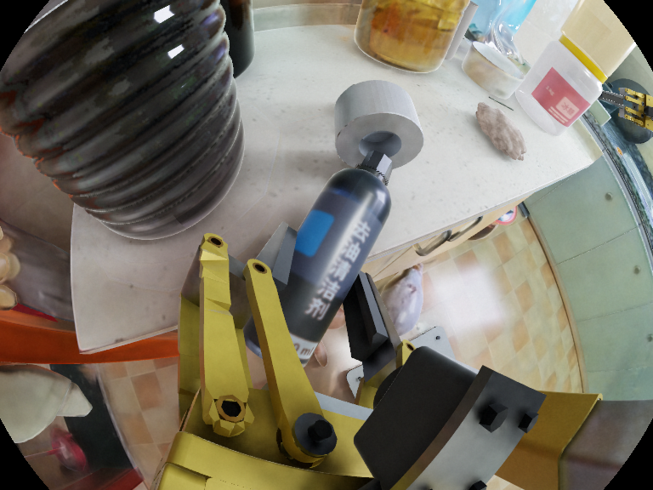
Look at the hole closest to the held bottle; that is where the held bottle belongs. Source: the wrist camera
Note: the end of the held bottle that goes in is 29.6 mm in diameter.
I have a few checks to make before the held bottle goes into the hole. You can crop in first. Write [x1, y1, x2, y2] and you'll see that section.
[290, 110, 500, 320]
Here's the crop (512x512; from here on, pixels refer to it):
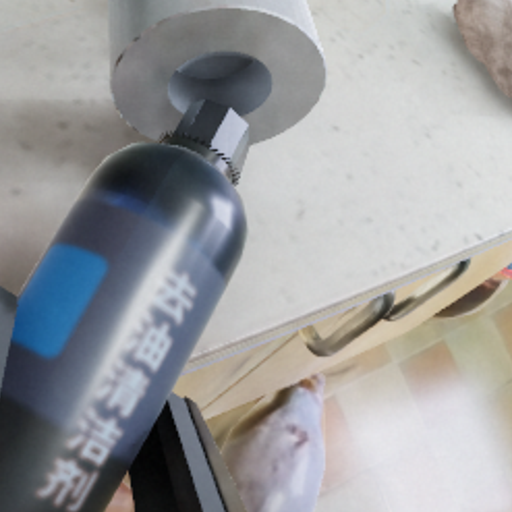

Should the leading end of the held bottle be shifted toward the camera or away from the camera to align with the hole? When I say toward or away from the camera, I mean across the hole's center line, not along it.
toward

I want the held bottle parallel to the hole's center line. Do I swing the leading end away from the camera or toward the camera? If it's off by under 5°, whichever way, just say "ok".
ok

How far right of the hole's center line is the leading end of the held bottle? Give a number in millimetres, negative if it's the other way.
-1.9

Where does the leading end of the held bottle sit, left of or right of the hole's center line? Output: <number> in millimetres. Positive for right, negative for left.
-1.9

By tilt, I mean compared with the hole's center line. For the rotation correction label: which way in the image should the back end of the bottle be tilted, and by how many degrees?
Right, 32°

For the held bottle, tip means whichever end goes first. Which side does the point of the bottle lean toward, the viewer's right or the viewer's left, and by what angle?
The viewer's right, 32°

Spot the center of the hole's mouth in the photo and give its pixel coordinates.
[220, 88]

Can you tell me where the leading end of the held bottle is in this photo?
[219, 121]

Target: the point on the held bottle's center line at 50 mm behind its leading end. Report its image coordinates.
[144, 255]

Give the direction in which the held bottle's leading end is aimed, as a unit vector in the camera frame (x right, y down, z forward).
[0.49, -0.86, 0.14]

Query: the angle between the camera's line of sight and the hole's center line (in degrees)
49°

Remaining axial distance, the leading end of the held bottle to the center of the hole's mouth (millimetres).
5.8 mm

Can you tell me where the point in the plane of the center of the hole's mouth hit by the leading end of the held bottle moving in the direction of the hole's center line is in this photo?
[217, 107]

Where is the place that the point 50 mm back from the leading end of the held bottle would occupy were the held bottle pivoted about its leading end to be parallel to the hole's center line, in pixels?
[239, 267]
